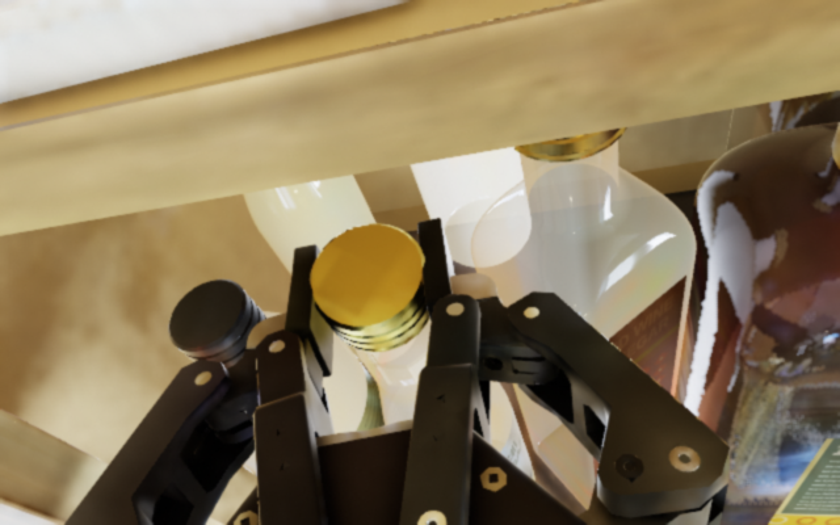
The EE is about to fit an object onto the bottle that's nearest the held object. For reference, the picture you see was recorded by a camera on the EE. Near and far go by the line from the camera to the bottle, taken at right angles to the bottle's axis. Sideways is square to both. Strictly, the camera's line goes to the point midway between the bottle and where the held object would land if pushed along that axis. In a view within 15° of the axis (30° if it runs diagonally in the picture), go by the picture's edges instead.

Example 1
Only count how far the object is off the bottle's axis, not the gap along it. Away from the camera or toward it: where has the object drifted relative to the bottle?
Toward it

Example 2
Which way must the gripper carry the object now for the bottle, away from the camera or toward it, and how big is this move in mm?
Away from the camera, 2.0 mm.

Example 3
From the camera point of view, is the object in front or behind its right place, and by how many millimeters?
In front, 2.0 mm

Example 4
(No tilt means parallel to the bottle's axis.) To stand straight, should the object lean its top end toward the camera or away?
away

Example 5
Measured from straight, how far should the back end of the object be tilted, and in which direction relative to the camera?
9.6°, away from the camera
